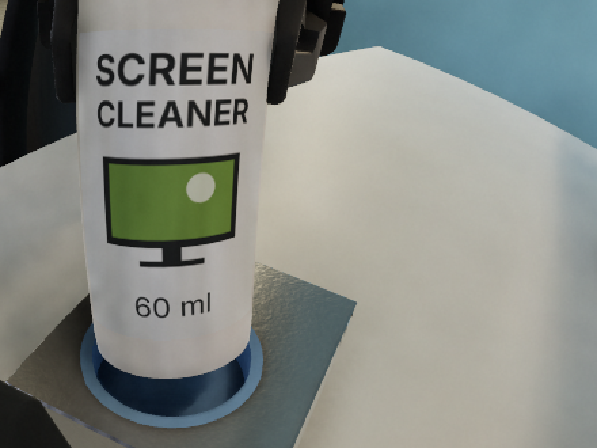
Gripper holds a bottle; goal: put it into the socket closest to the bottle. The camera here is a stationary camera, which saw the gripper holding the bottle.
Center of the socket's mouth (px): [171, 350]
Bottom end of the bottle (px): [173, 333]
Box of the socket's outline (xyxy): [92, 296, 250, 416]
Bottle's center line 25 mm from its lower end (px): [170, 231]
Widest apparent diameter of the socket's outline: 159 px
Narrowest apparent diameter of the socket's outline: 119 px
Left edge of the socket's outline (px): [92, 347]
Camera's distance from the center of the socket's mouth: 12.6 cm
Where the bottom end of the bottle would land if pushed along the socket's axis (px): [172, 350]
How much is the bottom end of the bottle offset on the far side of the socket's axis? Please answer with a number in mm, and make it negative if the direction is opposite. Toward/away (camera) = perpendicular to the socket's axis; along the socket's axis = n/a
0.0
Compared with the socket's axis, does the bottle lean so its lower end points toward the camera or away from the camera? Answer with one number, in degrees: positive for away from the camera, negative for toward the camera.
-13
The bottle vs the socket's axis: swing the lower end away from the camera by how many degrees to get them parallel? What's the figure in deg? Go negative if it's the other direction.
13
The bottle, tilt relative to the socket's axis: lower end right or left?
Right
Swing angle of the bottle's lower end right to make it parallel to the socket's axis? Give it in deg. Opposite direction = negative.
-5
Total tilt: 14°
